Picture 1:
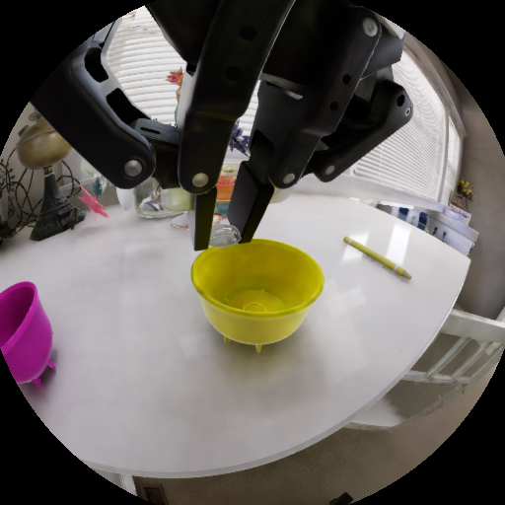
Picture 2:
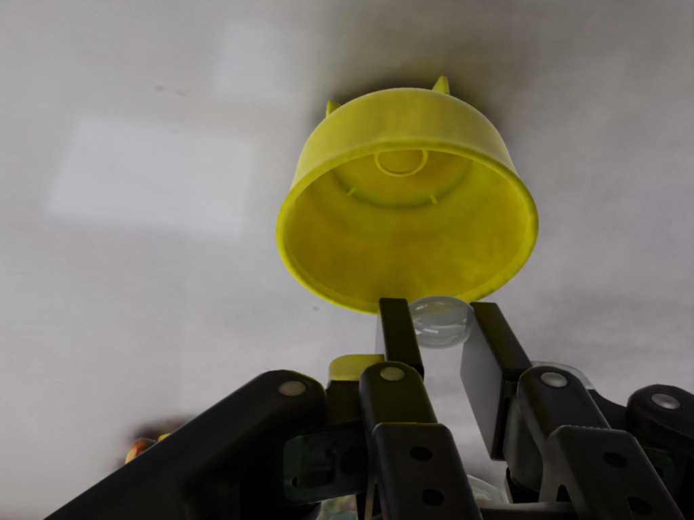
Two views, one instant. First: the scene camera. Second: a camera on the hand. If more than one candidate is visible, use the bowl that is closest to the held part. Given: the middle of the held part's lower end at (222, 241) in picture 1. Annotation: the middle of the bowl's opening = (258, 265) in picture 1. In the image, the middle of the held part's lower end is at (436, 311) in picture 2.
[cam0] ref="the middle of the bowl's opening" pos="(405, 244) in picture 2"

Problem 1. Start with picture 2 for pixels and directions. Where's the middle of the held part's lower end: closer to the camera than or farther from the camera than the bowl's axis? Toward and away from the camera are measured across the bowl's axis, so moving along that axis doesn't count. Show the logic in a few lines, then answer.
Picture 2: leading end at (436, 311), bowl at (405, 244)
Picture 1: leading end at (222, 241), bowl at (258, 265)
Let g be the gap along the axis, d the offset away from picture 2's camera, and s the offset to the right in picture 2
s ≈ 6.2 mm
In picture 2 it looks 17.4 mm out along the axis: 0.76 g + 0.65 d - 0.02 s = 17.4
In picture 1 it looks -19.1 mm across the axis (right is positive): -0.66 d - 0.75 s = -19.1
Solving: g = 4.3 mm, d = 21.9 mm
So: Farther
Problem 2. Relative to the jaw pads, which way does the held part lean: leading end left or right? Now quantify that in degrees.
0°
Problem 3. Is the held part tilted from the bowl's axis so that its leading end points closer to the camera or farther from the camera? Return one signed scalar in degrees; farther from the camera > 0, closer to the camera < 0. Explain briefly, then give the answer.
If it were straight, the held part would be seen about 55° from end-on
It's seen about 58° from end-on
Its tail end leans 58 - 55 = 3° farther from the camera, so its leading end points closer to the camera
So: -3
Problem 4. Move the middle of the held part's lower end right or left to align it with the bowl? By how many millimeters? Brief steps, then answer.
Leading end at (436, 311), bowl at (405, 244)
Gap along the axis ≈ 4.1 mm
Pushed straight in, it lands at (435, 298)
Its miss has a component of 25.8 px right
Scale that way ≈ 4.17 px/mm
Offset = 25.8 / 4.17 = 6.2 mm
So: Left, 6.2 mm
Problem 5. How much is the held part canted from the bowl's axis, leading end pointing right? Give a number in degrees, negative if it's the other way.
1
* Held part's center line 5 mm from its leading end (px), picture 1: (221, 231)
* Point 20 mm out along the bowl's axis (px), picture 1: (262, 222)
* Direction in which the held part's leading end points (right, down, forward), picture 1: [-0.03, 0.90, 0.43]
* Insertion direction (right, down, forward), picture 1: [-0.06, 0.88, 0.47]
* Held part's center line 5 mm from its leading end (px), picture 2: (437, 329)
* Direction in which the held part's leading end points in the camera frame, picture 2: [0.02, -0.81, 0.59]
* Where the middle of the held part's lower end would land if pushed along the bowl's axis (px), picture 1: (222, 248)
